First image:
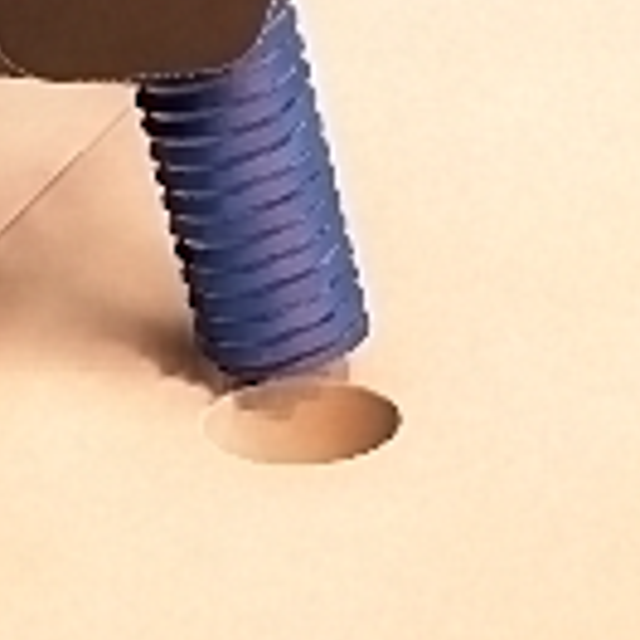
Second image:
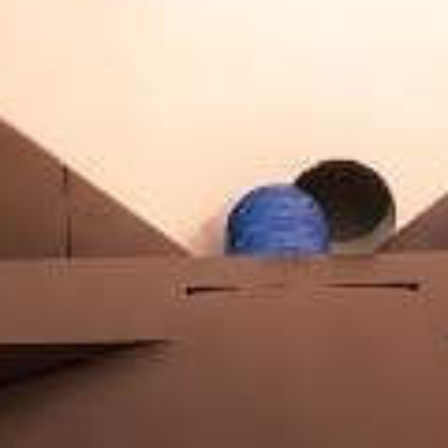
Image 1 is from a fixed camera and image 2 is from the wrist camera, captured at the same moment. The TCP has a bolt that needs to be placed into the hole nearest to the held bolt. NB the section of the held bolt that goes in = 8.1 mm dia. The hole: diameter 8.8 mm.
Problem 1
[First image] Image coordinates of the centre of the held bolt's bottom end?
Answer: [286, 340]
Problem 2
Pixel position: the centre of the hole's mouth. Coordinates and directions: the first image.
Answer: [300, 419]
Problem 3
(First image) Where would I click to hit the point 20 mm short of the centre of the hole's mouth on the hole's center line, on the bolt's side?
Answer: [289, 1]
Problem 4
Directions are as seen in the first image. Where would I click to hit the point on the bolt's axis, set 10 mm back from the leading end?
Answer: [238, 149]
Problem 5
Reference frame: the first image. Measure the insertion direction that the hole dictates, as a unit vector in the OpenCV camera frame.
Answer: [0.08, 0.88, 0.46]
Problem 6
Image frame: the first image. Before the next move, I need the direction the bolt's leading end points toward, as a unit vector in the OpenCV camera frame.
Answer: [0.28, 0.84, 0.47]
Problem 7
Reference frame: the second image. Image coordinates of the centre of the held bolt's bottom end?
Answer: [276, 231]
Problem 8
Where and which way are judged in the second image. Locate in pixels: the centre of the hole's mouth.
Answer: [338, 216]
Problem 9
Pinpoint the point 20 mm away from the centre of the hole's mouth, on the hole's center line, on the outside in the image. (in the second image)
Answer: [335, 259]
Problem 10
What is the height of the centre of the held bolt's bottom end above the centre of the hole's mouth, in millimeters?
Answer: 2
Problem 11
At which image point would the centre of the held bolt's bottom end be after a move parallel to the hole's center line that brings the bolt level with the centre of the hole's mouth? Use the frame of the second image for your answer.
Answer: [277, 228]
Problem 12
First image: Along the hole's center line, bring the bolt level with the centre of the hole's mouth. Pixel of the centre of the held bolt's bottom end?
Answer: [287, 374]
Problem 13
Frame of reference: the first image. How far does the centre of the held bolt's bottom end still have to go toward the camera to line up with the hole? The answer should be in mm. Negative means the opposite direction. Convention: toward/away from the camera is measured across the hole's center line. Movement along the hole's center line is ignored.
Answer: 5
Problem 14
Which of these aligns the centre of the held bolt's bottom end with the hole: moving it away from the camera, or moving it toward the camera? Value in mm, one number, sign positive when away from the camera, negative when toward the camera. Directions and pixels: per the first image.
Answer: -5
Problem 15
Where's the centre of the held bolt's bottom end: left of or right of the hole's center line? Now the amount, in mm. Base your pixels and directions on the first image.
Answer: 1 mm left
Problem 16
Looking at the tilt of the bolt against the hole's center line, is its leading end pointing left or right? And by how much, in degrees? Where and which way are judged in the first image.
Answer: 11.1 deg right
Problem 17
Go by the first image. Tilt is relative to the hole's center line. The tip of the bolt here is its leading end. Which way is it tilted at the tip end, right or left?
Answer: right
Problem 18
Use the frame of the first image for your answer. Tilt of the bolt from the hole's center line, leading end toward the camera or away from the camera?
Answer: Away
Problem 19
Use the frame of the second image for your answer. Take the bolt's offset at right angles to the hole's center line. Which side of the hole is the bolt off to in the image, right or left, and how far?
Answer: Left, 5 mm
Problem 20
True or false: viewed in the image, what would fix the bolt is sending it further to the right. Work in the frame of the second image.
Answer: True
